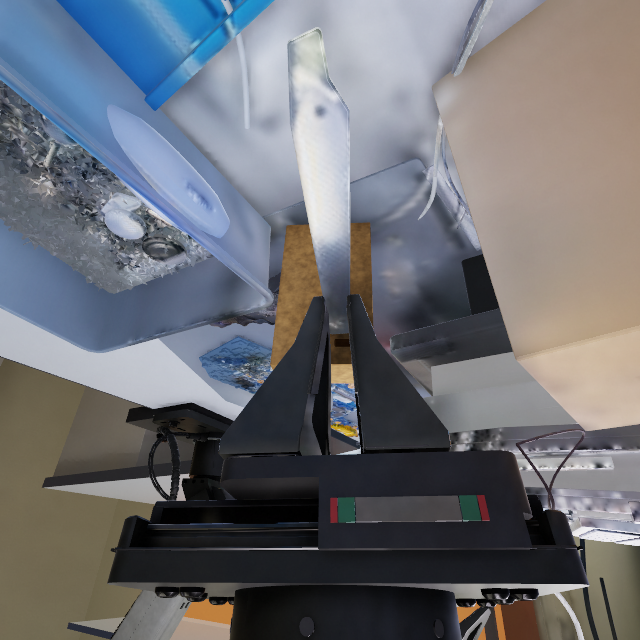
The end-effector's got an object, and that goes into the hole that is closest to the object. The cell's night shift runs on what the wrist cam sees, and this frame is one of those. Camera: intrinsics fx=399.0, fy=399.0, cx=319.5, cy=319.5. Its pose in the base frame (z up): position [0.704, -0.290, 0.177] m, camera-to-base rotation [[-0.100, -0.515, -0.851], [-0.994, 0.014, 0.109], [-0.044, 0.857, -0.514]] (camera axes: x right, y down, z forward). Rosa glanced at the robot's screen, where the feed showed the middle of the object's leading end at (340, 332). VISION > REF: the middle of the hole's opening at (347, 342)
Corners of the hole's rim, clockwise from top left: (334, 338), (360, 338), (360, 346), (334, 346)
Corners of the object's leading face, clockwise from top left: (329, 331), (350, 330), (350, 333), (329, 335)
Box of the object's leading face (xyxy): [329, 330, 350, 335]
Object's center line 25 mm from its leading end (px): (337, 297)
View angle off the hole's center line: 28 deg
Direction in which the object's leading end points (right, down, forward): [0.09, 0.60, 0.79]
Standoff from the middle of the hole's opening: 14 mm
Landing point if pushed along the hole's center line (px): (341, 346)
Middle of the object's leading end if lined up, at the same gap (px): (346, 328)
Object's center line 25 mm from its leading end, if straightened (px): (337, 302)
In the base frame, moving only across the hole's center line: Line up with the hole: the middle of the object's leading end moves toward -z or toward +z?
-z
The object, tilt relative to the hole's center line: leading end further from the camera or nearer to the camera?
Nearer
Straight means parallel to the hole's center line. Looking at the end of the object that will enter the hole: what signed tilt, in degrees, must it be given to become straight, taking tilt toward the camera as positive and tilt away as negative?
-6°
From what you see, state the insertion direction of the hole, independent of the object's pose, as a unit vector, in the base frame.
[-1.00, 0.01, 0.00]
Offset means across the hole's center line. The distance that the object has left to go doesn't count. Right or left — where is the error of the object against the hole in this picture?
Left
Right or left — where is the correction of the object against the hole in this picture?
Right
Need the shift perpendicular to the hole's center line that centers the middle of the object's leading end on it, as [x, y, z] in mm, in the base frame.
[0.0, -2.8, -2.0]
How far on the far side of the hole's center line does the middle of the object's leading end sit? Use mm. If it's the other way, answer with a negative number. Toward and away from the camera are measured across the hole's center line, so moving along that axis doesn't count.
-2
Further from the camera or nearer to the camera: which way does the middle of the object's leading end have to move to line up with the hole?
Further
